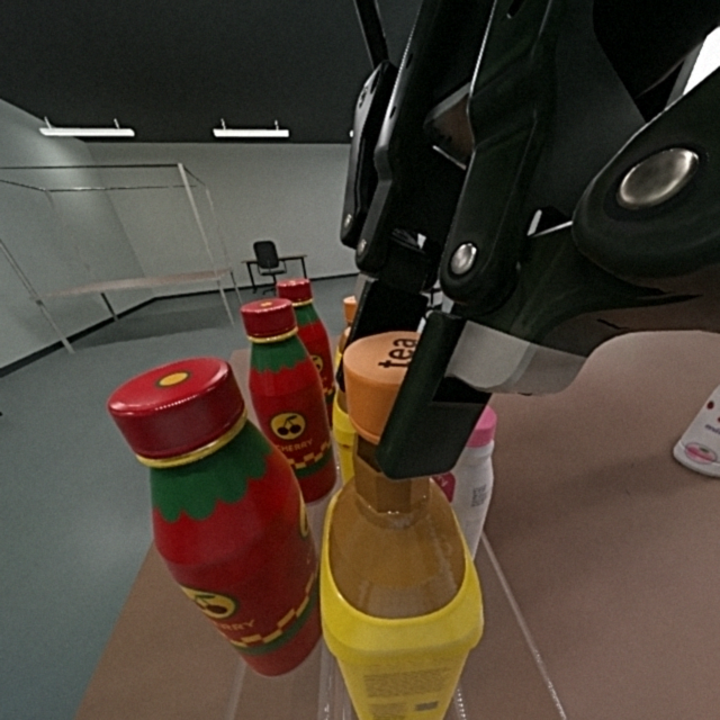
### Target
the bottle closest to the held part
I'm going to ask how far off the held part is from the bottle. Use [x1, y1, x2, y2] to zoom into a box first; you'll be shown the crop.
[310, 320, 510, 520]
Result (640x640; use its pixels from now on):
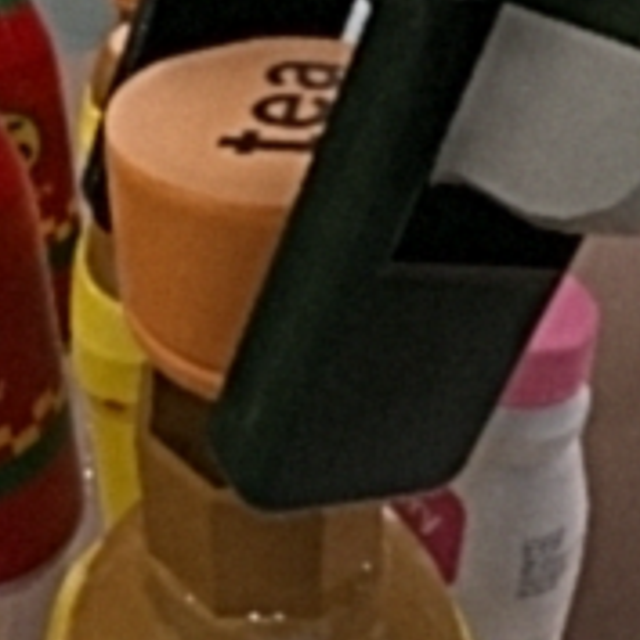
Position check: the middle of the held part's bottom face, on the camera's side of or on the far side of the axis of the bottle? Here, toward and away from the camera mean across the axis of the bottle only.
far side
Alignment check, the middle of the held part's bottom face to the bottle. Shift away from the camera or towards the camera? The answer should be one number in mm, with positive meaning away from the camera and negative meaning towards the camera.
-3.4
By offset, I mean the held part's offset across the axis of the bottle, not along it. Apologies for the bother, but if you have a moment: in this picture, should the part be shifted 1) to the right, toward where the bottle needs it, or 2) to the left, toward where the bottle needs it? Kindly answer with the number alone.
2
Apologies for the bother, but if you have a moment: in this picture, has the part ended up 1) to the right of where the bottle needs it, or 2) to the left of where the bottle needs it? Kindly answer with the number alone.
1
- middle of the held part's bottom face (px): [282, 293]
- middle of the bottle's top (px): [256, 397]
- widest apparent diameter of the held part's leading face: 331 px
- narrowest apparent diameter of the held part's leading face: 216 px
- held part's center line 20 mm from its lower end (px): [281, 111]
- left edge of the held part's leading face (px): [124, 291]
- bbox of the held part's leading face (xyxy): [123, 205, 453, 421]
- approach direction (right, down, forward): [0.07, 0.89, 0.45]
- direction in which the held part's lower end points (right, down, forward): [0.08, 0.88, 0.47]
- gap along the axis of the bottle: 10.3 mm
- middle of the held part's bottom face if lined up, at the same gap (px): [255, 316]
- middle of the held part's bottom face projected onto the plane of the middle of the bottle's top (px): [283, 372]
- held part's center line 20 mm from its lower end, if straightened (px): [282, 109]
